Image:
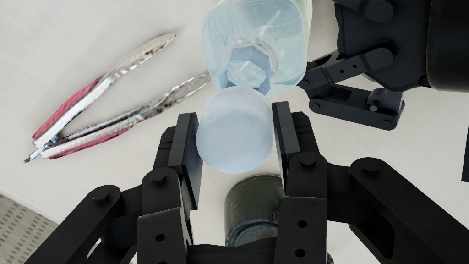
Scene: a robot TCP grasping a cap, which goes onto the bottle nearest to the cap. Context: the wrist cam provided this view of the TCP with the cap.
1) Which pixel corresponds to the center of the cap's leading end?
(237, 118)
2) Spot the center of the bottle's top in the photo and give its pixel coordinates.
(244, 82)
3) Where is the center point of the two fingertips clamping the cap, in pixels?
(236, 133)
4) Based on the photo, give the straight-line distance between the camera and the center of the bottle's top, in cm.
20.9 cm
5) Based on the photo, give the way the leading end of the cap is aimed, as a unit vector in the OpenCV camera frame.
[0.00, -0.54, 0.84]
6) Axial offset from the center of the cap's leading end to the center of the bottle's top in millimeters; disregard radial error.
34.5 mm
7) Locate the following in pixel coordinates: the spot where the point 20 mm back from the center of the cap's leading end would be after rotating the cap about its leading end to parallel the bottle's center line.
(233, 144)
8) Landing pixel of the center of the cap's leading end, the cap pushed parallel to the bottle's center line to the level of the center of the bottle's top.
(244, 82)
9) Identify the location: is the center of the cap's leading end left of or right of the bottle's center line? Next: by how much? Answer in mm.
left, 0.2 mm
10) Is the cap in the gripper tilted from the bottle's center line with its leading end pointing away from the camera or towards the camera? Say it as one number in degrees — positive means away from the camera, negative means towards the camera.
2.1
